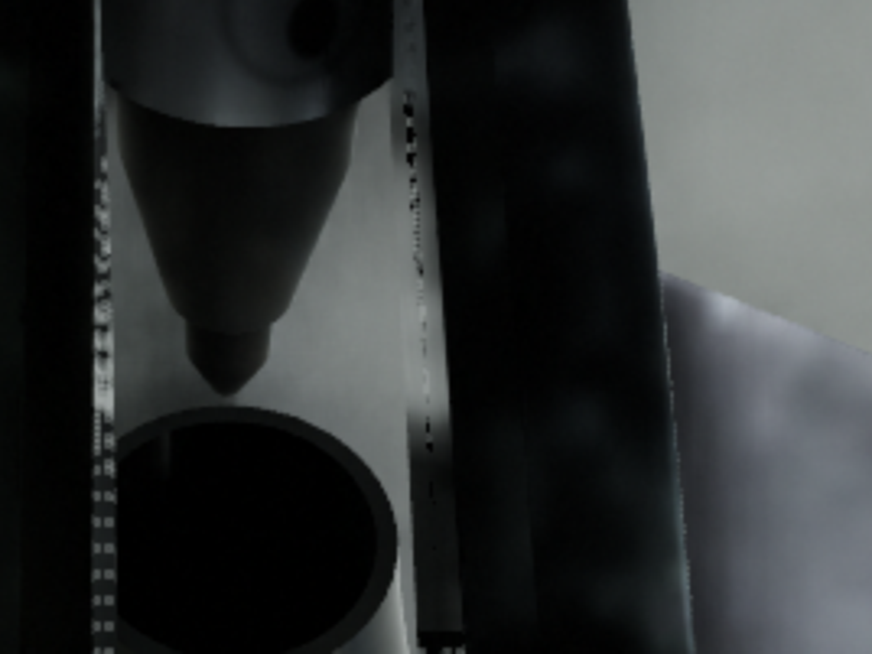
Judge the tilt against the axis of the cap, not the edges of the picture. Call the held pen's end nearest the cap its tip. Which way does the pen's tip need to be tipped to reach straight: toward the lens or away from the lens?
Toward the lens, by 2°.

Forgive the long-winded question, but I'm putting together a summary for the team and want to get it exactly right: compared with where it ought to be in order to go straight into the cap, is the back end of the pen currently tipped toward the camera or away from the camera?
Toward

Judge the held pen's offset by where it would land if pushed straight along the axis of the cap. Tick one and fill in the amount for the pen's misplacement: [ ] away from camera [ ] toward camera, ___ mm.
Away from camera, 2.5 mm

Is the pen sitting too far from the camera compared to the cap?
Yes
